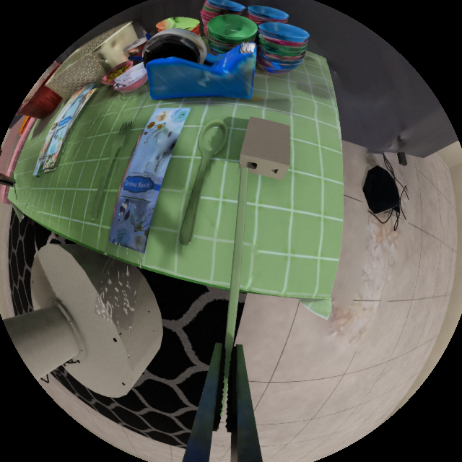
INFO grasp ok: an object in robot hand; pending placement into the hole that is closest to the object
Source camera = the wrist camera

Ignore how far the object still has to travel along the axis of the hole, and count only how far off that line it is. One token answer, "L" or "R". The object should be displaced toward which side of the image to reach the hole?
R
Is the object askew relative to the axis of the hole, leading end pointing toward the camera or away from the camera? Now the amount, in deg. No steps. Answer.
away, 4°
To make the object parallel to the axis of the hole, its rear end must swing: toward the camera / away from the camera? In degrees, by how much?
away, 4°
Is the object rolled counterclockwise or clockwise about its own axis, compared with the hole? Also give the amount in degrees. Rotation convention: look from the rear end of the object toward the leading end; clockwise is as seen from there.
Unclear from this view: somewhere between 9° clockwise and 40° counterclockwise. I'd look again from closer, or from another side.
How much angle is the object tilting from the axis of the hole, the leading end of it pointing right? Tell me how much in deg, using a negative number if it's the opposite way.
-6
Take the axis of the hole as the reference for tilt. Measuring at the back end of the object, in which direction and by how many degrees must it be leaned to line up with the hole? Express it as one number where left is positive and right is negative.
+6°
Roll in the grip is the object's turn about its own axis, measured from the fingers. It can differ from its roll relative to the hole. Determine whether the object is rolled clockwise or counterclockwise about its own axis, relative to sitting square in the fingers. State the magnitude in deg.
Unclear from this view: probably between 18° clockwise and 31° counterclockwise. I'd look again from closer, or from another side.
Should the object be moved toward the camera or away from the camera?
away from the camera
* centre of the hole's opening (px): (251, 165)
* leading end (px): (244, 168)
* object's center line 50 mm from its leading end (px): (240, 222)
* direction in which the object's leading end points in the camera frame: [0.10, -0.93, 0.36]
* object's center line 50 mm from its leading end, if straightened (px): (232, 223)
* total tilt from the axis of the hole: 7°
